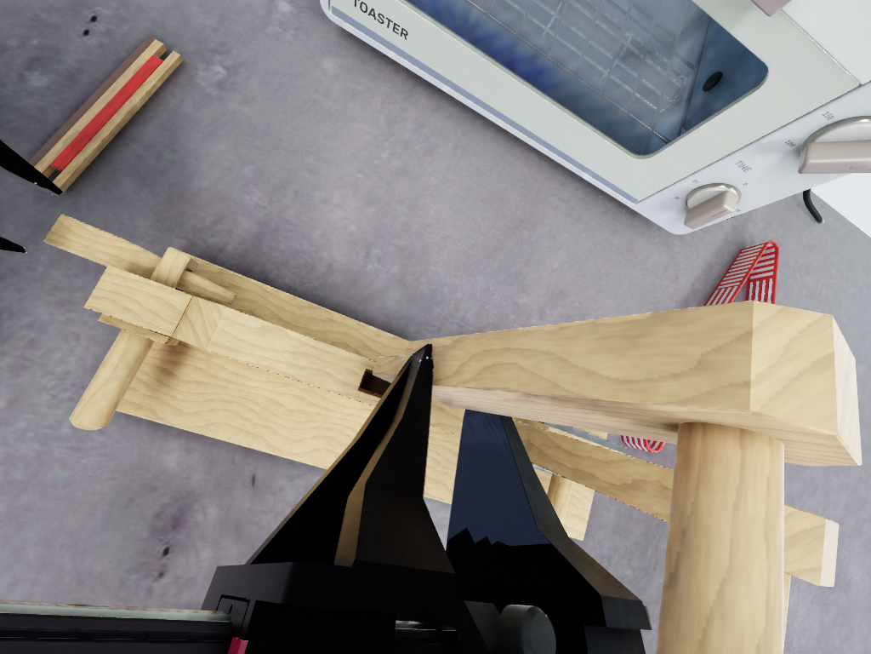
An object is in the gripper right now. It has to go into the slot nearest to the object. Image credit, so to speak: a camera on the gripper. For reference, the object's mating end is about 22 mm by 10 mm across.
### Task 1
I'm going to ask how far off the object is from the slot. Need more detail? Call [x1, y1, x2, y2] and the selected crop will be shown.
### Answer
[320, 280, 500, 460]
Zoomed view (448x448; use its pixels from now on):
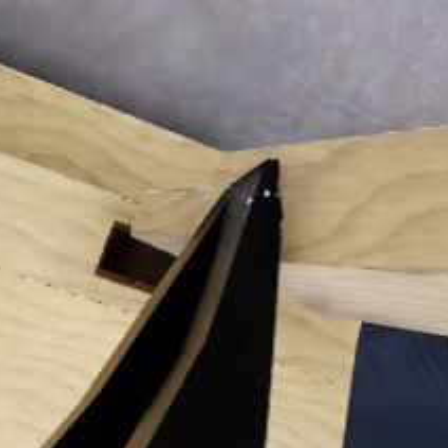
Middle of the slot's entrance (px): (157, 266)
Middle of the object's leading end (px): (180, 232)
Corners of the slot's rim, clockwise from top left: (115, 222), (217, 258), (199, 309), (95, 274)
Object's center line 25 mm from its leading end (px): (242, 234)
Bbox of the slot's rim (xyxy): [95, 222, 217, 309]
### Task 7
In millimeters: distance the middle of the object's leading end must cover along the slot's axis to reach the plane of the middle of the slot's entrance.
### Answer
Can't tell exactly when looking along the axis: about 0 to 16 mm. A side view would help.
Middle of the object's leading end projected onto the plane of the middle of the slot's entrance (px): (176, 231)
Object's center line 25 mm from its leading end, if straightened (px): (206, 235)
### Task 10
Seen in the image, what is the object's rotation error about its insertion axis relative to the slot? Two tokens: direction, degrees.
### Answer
clockwise 3
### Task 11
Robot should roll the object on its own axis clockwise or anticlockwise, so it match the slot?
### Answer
anticlockwise
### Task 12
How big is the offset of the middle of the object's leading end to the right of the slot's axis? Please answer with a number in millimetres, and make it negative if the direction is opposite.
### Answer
+3.8
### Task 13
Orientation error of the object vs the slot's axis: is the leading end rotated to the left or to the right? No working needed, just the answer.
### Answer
Left
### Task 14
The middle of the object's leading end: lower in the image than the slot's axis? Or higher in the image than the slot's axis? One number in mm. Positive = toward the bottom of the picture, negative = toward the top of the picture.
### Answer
-7.3
